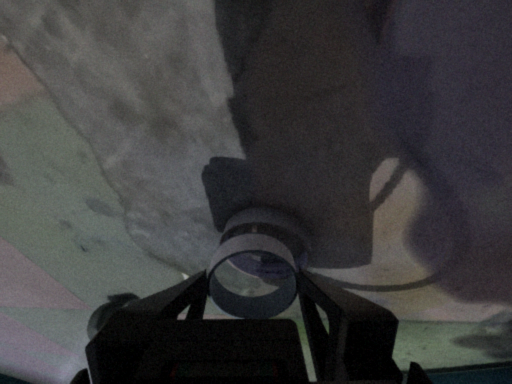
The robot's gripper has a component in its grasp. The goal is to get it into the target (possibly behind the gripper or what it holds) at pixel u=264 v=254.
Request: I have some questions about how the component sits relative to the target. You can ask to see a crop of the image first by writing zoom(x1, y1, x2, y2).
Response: zoom(150, 190, 340, 380)
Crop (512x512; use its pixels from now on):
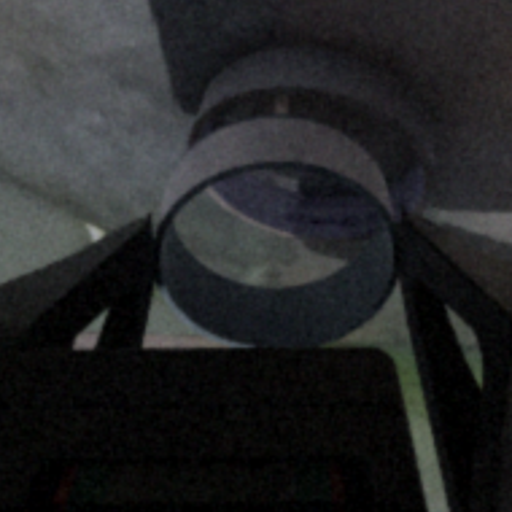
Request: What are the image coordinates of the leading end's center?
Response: (276, 208)
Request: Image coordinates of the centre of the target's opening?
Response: (307, 174)
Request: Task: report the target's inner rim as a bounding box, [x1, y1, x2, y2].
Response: [196, 95, 423, 238]
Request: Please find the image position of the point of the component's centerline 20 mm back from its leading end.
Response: (277, 265)
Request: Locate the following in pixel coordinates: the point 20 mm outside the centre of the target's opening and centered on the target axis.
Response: (296, 235)
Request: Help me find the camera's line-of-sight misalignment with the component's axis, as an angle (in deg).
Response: 41 deg
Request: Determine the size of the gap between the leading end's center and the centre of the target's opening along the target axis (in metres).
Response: 0.0166 m
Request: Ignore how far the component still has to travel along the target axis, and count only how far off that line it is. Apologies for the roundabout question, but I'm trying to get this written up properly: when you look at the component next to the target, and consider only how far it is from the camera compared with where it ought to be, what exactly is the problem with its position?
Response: It's too close to the camera
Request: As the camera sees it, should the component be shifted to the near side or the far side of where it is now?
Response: the far side
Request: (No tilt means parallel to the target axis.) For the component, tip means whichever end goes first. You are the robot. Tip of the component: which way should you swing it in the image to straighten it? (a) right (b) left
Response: a
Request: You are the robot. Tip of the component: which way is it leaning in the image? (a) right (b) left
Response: b
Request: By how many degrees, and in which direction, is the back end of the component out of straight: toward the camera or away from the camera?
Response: 18°, toward the camera
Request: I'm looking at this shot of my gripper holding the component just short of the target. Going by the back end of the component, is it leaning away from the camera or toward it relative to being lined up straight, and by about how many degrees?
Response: Toward the camera, 18°
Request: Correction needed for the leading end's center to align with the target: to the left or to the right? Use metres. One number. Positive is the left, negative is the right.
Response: -0.0068
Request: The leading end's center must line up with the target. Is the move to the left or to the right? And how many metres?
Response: right, 0.0068 m
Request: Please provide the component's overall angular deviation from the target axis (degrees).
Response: 20 deg
